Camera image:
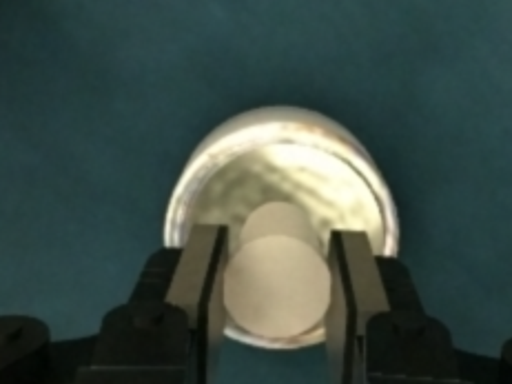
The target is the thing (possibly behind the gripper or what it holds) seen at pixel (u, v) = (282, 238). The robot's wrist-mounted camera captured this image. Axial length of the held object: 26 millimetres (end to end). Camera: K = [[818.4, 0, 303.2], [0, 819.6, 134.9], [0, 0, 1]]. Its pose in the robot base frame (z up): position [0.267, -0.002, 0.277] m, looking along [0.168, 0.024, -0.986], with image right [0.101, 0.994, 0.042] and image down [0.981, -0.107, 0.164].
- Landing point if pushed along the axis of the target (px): [277, 198]
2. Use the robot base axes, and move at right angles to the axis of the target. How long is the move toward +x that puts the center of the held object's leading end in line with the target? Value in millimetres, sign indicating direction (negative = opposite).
11
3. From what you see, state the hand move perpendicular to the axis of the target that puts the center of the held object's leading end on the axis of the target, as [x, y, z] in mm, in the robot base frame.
[10.7, 0.3, 0.0]
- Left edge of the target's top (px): [175, 243]
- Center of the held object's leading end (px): [278, 233]
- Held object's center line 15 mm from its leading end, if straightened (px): [279, 254]
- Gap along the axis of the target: 32 mm
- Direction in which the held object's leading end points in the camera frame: [-0.02, -0.28, 0.96]
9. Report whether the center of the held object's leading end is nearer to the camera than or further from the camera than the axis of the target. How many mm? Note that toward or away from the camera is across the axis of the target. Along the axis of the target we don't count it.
11 mm nearer
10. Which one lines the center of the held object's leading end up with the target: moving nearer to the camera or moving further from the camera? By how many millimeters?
11 mm further
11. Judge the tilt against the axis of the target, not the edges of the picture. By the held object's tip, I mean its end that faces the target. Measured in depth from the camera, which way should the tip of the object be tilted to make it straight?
Away from the camera
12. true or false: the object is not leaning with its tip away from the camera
true
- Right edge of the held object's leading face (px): [313, 232]
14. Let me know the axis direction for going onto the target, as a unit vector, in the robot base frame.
[0.00, 0.00, -1.00]
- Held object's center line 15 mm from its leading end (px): [277, 263]
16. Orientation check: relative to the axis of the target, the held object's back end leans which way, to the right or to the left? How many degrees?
1° left
